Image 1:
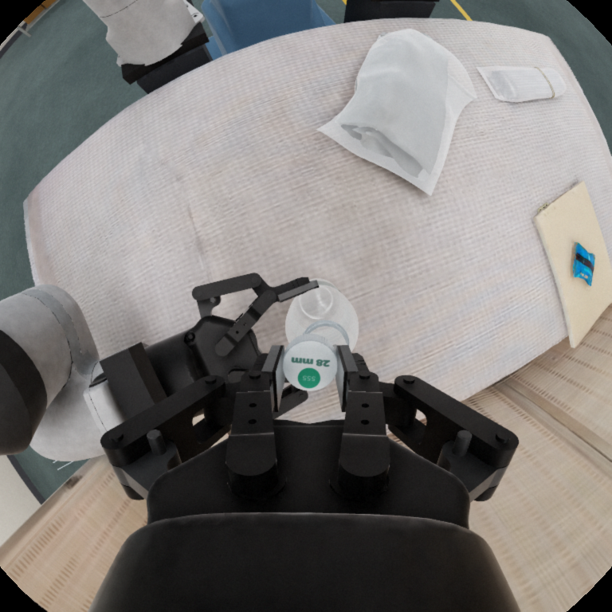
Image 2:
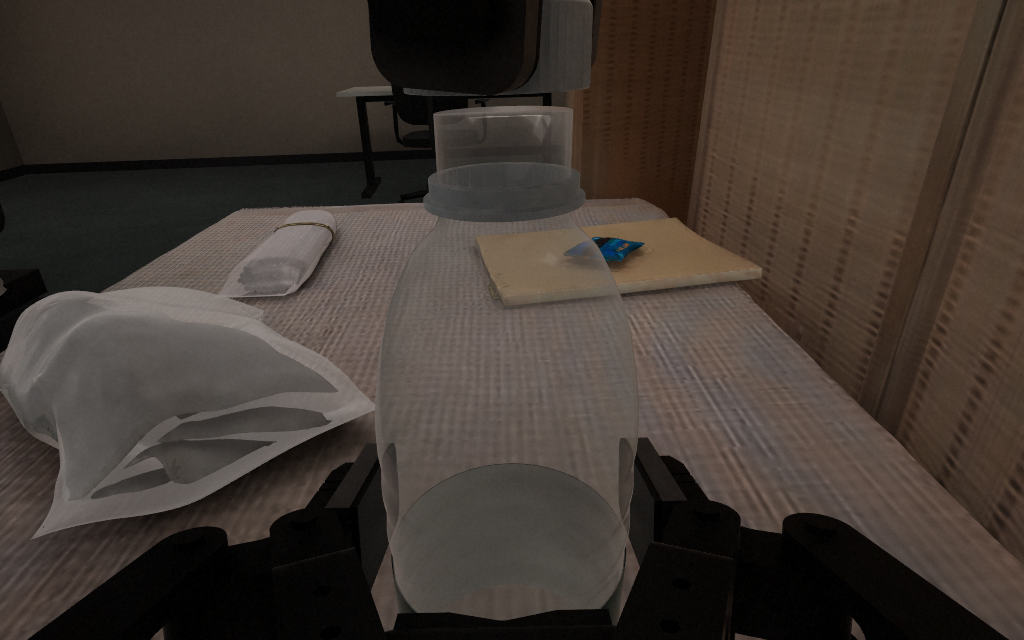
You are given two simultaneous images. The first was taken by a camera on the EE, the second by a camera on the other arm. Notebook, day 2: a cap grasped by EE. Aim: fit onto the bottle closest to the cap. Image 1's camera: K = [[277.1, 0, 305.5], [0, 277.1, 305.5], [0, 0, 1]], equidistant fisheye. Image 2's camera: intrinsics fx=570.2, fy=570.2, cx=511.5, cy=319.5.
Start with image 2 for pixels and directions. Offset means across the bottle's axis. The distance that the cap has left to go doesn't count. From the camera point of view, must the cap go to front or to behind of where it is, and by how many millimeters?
To behind, 10.1 mm
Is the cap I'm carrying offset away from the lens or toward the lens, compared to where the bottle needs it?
It's offset toward the lens.
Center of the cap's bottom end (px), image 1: (310, 358)
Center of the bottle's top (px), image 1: (326, 352)
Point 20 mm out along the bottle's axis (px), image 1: (328, 363)
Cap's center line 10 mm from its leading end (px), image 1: (310, 364)
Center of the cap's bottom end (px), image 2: (497, 89)
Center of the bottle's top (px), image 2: (503, 110)
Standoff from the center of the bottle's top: 4.2 mm
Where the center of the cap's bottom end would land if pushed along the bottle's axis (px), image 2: (497, 116)
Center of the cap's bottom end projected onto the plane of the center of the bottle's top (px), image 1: (310, 356)
